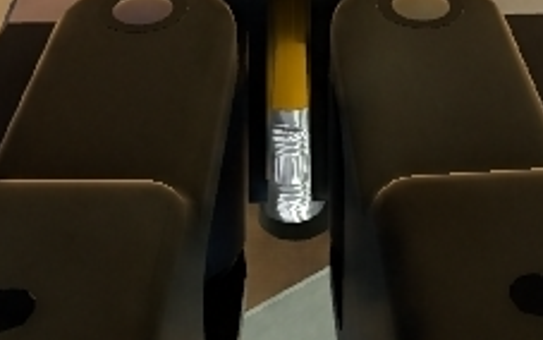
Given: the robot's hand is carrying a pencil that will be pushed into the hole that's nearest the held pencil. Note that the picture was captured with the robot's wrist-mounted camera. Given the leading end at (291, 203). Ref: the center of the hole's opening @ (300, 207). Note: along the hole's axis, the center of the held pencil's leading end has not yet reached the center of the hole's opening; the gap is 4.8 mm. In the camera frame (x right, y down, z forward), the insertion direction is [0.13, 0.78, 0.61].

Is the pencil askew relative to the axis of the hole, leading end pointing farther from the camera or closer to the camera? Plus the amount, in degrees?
closer, 6°
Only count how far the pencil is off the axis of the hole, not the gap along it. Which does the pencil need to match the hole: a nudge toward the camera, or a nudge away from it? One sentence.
It needs a nudge away from the camera.
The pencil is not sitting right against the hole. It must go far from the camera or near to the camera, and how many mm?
Far from the camera, by 4 mm.
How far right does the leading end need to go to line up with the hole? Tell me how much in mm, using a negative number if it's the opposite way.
1
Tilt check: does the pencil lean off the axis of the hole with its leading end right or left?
left
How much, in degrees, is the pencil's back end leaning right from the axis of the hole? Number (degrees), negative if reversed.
11
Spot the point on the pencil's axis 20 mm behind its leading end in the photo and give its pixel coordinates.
(288, 57)
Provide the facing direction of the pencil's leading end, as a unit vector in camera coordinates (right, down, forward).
[-0.03, 0.87, 0.49]
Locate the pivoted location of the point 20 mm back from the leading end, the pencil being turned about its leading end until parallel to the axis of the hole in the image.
(256, 75)
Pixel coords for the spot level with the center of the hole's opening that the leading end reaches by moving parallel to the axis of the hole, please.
(298, 231)
